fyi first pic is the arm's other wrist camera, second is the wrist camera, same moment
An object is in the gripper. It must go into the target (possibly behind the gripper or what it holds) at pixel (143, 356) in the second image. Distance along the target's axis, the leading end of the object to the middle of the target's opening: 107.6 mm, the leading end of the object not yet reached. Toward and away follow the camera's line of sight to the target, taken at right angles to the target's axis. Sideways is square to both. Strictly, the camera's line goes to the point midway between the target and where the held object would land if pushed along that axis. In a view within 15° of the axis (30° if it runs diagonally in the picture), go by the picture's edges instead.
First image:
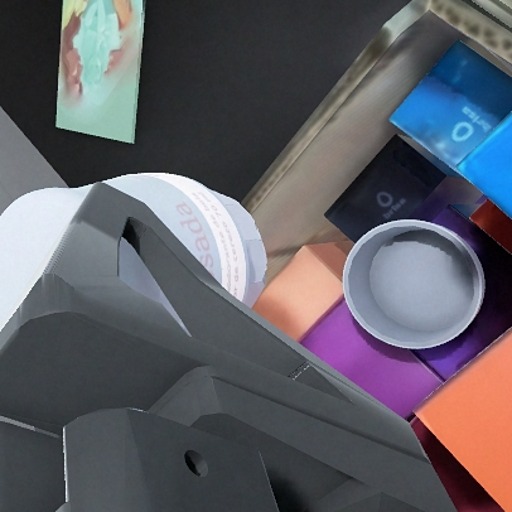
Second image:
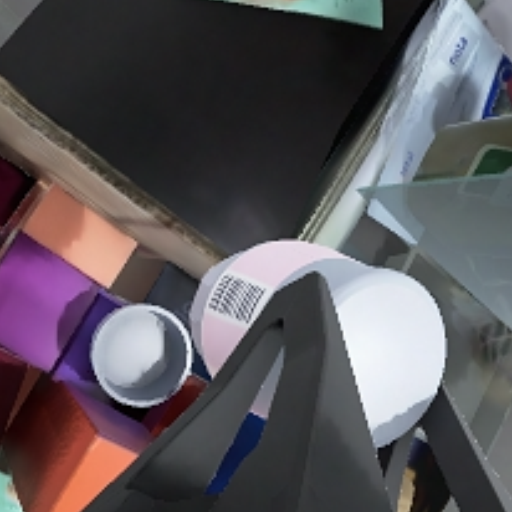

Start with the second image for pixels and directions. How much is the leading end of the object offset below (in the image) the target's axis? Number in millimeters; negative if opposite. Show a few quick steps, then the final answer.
Leading end at (252, 315), target at (143, 356)
Gap along the axis ≈ 107.6 mm
Pushed straight in, it lands at (161, 287)
Its miss has a component of 69.1 px up in the image
Scale that way ≈ 1.94 px/mm
Offset = 69.1 / 1.94 = 35.6 mm
Answer: -35.6
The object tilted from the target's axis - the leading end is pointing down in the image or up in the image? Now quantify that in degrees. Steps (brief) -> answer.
Leading end at (252, 315)
50 mm back along its center line: (330, 345)
If it were straight, that would be at (332, 338)
The difference has a component of 8.1 px down in the image
At about 3.66 px/mm, that's 8.1 / 3.66 = 2.2 mm
Its back end leans asin(2.2 / 50) = 3° that way, so its leading end points up in the image
Answer: 3° up
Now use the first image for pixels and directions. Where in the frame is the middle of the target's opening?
(407, 284)
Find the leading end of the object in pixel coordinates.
(199, 260)
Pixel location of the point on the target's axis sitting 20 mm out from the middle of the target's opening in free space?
(392, 288)
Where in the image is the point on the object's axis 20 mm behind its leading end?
(165, 266)
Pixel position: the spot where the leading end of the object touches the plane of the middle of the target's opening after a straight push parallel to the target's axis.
(327, 245)
